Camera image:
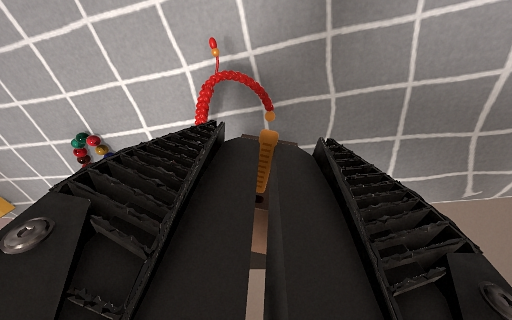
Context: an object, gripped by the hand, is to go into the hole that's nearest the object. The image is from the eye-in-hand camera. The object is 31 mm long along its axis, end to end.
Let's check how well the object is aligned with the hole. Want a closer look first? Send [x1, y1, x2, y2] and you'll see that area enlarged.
[200, 130, 300, 230]
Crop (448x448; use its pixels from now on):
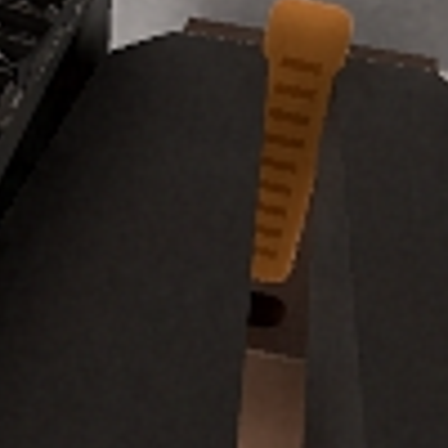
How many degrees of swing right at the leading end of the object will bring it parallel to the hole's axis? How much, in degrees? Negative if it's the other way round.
+4
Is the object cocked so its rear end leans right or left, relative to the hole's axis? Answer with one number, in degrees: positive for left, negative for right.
-4
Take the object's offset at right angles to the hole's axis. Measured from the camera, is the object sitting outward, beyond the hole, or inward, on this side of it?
Inward
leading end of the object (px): (254, 272)
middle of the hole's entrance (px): (247, 307)
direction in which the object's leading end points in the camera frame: [-0.17, 0.83, 0.53]
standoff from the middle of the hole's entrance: 0.7 cm
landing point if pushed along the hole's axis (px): (246, 322)
